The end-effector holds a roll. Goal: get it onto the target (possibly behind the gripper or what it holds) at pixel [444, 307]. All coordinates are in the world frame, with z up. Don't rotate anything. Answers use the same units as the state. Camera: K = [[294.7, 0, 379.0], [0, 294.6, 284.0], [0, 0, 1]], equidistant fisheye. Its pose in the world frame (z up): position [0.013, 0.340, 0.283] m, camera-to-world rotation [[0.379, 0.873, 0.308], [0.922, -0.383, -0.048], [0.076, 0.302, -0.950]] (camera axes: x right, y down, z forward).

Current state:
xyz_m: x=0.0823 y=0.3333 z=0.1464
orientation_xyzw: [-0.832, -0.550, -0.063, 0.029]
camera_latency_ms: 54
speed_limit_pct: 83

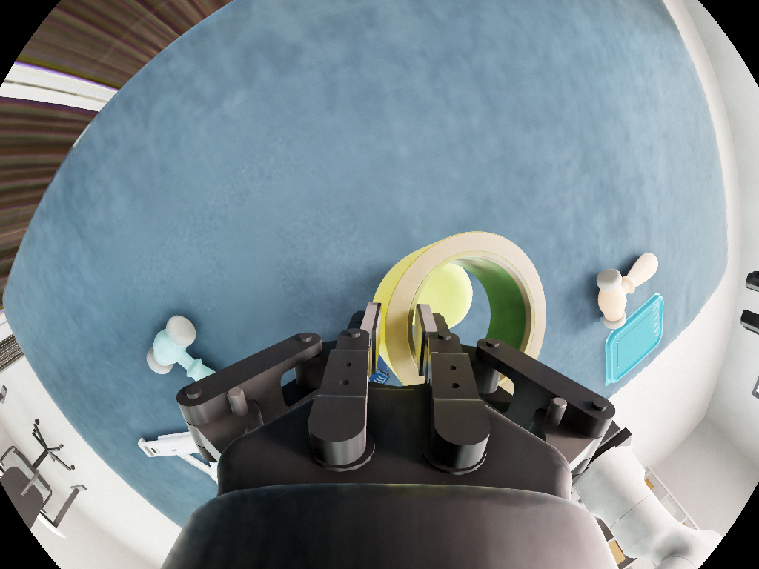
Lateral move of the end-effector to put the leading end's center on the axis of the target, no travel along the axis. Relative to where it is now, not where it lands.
x=0.0023 y=0.0048 z=0.0000
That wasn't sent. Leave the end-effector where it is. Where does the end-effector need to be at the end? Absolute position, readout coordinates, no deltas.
x=0.0823 y=0.3333 z=0.1464
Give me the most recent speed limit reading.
83%
